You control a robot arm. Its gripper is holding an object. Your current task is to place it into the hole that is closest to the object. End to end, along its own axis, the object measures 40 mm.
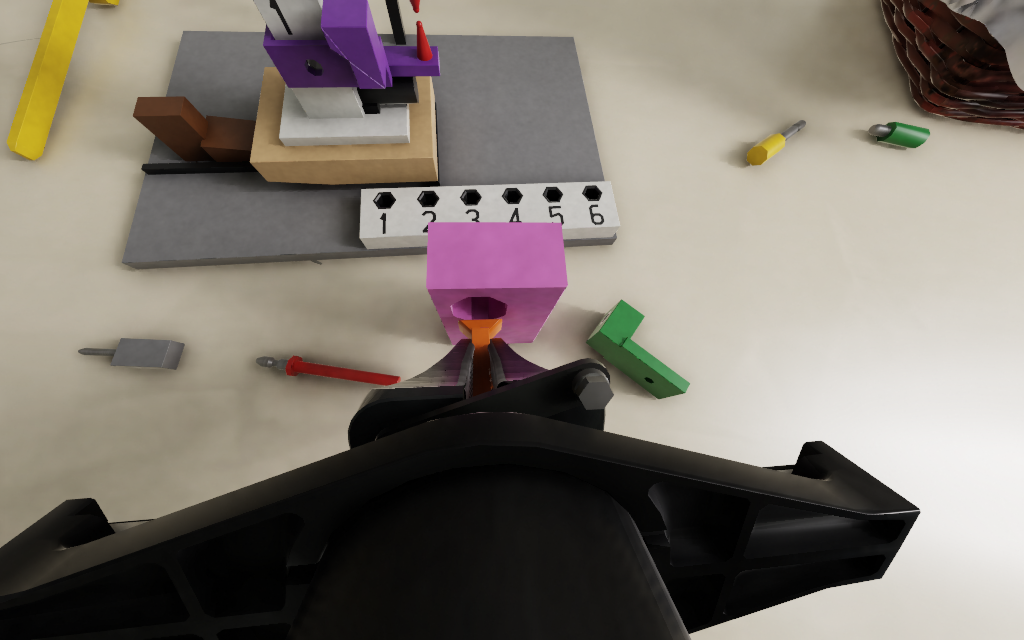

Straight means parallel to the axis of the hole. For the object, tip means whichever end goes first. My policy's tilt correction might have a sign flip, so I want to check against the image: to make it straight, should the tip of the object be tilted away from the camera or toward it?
The tip should be tilted toward the camera.
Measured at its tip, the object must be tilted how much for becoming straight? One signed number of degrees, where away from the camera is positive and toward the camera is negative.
-2.5°
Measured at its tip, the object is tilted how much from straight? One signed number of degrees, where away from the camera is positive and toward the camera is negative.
+2.5°
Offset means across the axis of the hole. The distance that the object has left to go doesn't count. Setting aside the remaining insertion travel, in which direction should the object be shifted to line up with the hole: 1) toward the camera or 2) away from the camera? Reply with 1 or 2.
1
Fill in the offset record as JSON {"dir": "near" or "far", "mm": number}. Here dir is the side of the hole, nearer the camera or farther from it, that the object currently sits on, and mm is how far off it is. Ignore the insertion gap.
{"dir": "far", "mm": 8}
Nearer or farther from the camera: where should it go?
nearer
